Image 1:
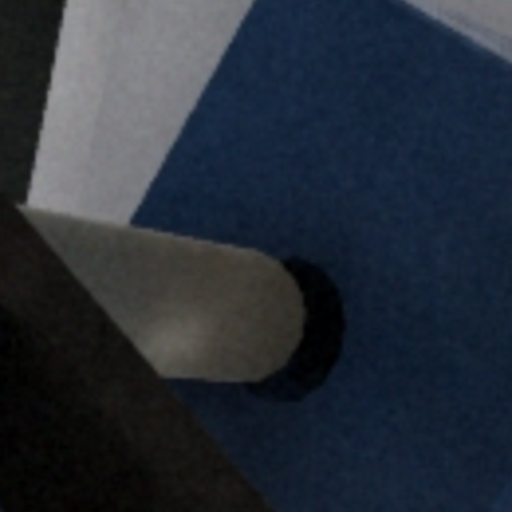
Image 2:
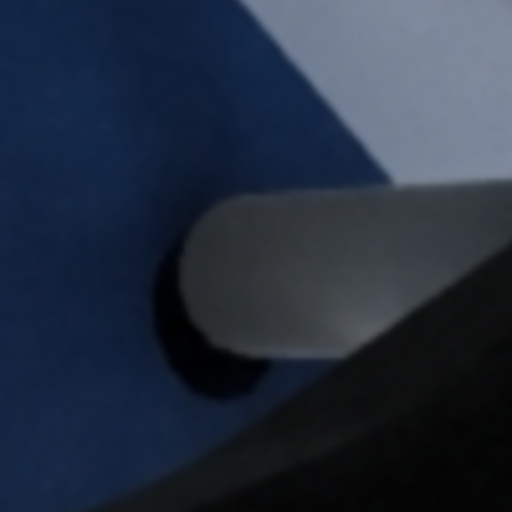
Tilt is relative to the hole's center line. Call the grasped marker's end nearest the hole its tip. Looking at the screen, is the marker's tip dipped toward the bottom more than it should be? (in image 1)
No
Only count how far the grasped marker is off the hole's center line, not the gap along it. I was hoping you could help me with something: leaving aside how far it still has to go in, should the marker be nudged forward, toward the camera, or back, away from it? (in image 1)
forward
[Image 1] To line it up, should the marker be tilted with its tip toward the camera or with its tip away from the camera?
Tilt it 9° with its tip toward the camera.
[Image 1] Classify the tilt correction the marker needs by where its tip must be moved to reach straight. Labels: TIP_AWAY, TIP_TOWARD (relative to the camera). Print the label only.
TIP_TOWARD
